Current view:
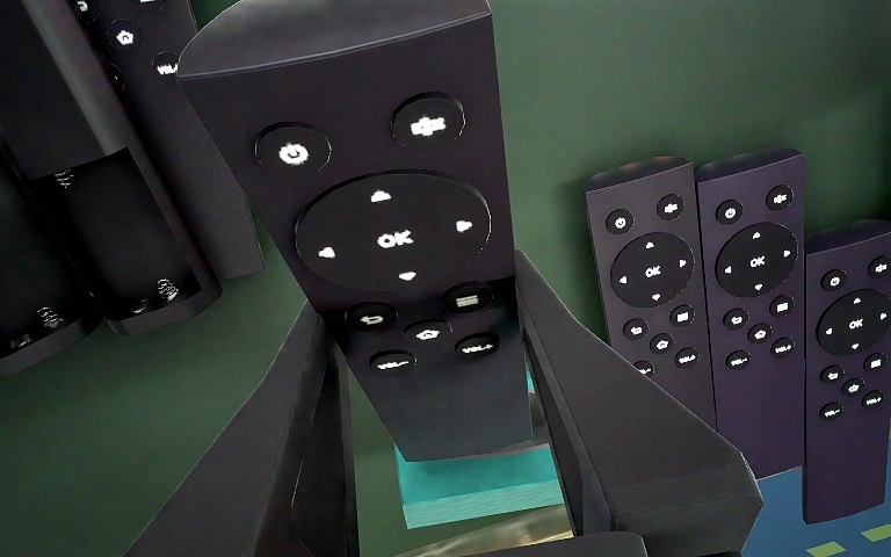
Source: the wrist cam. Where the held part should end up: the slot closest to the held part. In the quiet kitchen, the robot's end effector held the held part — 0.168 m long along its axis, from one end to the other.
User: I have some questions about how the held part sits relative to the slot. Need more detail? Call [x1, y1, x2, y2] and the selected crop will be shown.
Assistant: [250, 20, 730, 500]
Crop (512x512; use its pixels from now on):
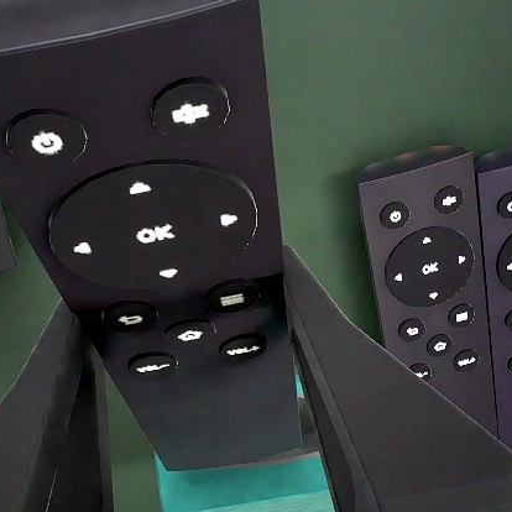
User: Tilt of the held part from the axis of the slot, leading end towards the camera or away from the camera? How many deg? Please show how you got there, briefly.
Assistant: Leading end at [231, 439]
50 mm back along its center line: [209, 374]
If it were straight, that would be at [236, 382]
The difference has a component of 4.0 px away from the camera
At about 3.67 px/mm, that's 4.0 / 3.67 = 1.1 mm
Its rear end leans asin(1.1 / 50) = 1° that way, so its leading end points towards the camera
Final answer: towards, 1 deg
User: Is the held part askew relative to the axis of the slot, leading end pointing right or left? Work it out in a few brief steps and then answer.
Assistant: Leading end at [231, 439]
50 mm back along its center line: [209, 374]
If it were straight, that would be at [236, 382]
The difference has a component of 28.1 px left
At about 3.89 px/mm, that's 28.1 / 3.89 = 7.2 mm
Its rear end leans asin(7.2 / 50) = 8° that way, so its leading end points right
Final answer: right
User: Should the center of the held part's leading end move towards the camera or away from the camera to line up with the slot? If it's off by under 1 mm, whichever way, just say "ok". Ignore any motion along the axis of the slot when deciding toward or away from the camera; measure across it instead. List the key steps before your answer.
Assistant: Leading end at [231, 439], slot at [270, 430]
Gap along the axis ≈ 12.4 mm
Pushed straight in, it lands at [229, 451]
Its miss has a component of 28.0 px towards the camera
Scale that way ≈ 2.96 px/mm
Offset = 28.0 / 2.96 = 9.5 mm
Final answer: away
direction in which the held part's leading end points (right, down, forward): [0.14, 0.52, 0.84]
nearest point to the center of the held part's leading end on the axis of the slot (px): [273, 418]
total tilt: 8 deg
